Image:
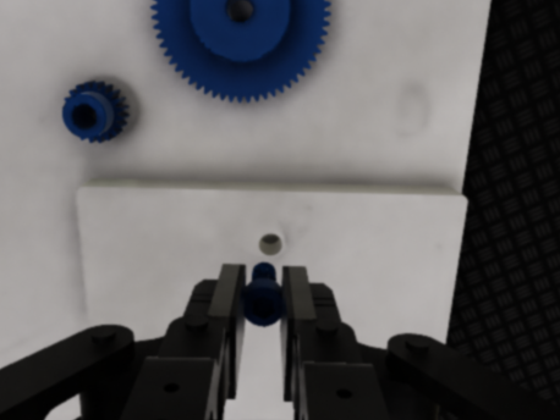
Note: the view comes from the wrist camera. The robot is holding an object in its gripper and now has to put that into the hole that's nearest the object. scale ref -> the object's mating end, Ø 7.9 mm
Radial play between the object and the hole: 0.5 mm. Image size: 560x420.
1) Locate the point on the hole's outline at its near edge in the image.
(270, 234)

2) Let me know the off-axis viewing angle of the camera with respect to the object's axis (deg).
21

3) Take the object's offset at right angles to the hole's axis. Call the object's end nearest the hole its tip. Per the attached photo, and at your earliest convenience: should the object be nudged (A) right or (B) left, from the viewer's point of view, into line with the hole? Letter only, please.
A

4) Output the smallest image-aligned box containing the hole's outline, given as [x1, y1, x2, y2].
[259, 234, 281, 255]

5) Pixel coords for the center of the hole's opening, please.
(270, 244)

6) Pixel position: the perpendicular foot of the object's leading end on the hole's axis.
(271, 277)

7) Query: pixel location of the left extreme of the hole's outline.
(259, 245)

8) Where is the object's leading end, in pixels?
(263, 272)

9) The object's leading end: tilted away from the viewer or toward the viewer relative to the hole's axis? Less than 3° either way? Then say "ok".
ok

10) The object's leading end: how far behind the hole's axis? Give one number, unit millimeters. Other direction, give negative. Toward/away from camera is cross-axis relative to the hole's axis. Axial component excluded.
-2.0

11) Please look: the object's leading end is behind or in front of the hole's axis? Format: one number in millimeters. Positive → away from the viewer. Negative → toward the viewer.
-2.0

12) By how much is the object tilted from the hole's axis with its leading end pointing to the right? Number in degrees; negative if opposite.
0

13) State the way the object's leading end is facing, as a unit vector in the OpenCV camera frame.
[0.00, -0.29, 0.96]

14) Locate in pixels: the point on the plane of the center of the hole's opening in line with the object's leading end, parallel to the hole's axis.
(263, 240)

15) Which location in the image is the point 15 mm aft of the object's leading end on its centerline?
(263, 289)

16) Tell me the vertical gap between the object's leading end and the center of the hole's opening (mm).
32.0
